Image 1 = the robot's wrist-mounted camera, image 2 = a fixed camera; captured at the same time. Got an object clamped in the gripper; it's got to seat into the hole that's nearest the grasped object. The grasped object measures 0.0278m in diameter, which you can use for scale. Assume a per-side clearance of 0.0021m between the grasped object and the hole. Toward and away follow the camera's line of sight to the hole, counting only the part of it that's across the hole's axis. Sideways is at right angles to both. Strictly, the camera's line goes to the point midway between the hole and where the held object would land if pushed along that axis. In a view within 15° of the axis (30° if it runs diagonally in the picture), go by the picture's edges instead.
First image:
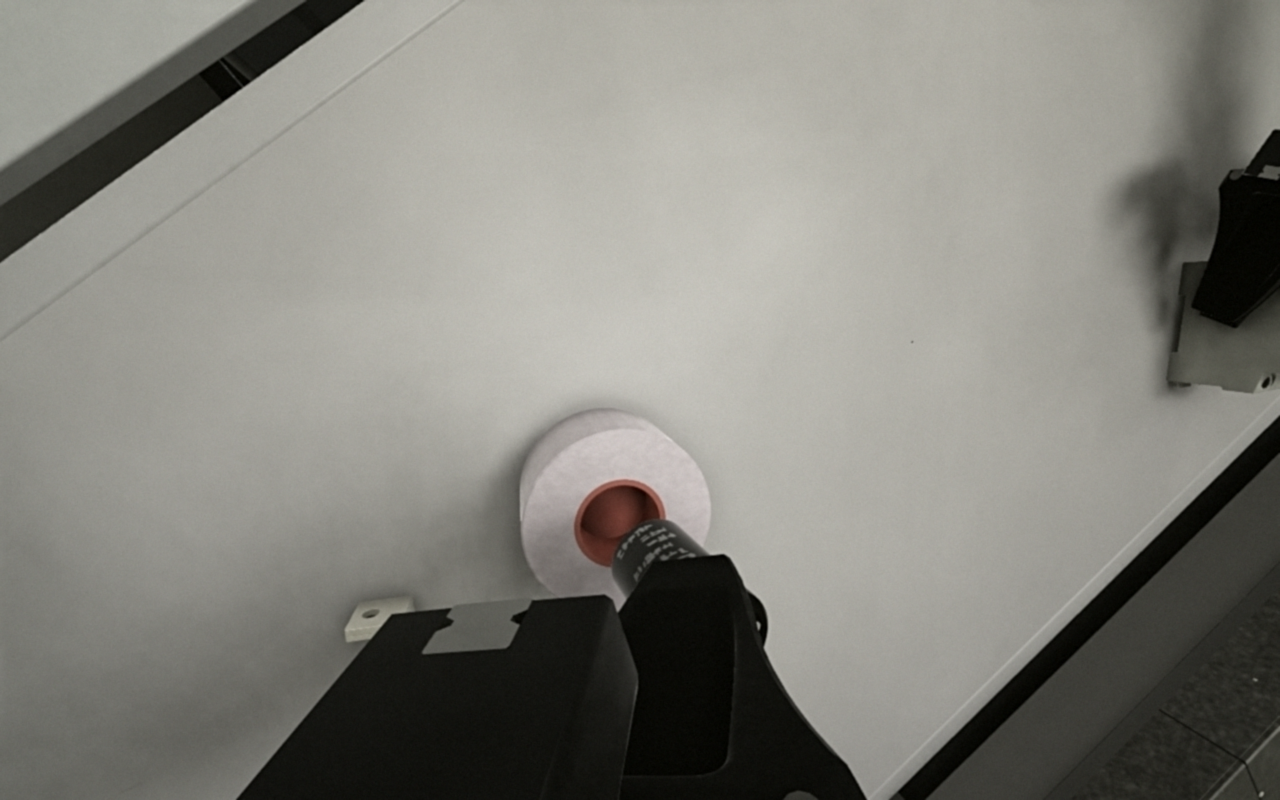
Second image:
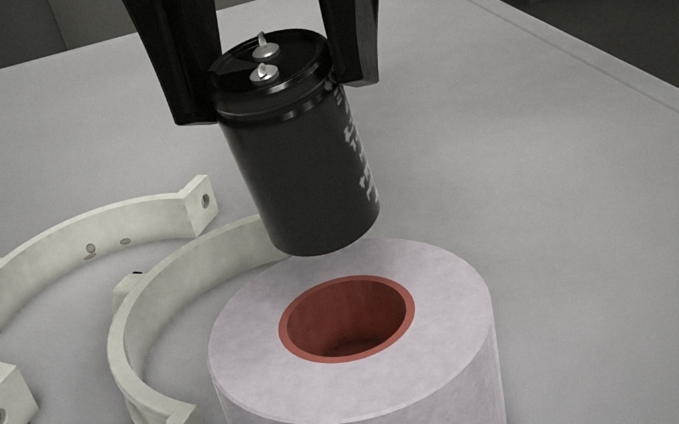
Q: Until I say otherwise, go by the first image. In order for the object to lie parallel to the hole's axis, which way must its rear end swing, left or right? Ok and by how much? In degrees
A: 7.5 degrees left

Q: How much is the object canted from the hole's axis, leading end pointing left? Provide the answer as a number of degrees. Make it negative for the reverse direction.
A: 7.5

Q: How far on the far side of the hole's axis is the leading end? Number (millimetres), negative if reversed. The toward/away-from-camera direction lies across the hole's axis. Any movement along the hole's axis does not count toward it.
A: -0.9

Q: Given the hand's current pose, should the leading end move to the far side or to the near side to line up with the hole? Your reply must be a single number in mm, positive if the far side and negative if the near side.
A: 0.9

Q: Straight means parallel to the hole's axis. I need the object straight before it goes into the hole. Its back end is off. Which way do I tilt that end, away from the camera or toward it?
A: Toward the camera.

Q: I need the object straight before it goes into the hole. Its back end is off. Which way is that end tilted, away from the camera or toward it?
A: Away from the camera.

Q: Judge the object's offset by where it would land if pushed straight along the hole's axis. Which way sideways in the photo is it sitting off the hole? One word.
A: right

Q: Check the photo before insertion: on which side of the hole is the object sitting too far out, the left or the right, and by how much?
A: The right, 3.7 mm
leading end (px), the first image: [649, 557]
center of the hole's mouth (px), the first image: [620, 524]
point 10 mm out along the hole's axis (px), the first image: [626, 535]
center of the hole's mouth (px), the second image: [346, 316]
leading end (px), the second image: [325, 220]
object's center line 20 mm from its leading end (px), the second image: [299, 153]
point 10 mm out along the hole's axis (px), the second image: [338, 285]
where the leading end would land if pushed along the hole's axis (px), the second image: [350, 324]
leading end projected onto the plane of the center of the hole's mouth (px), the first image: [628, 517]

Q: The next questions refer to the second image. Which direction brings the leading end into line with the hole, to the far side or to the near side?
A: far side

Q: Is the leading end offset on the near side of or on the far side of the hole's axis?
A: near side
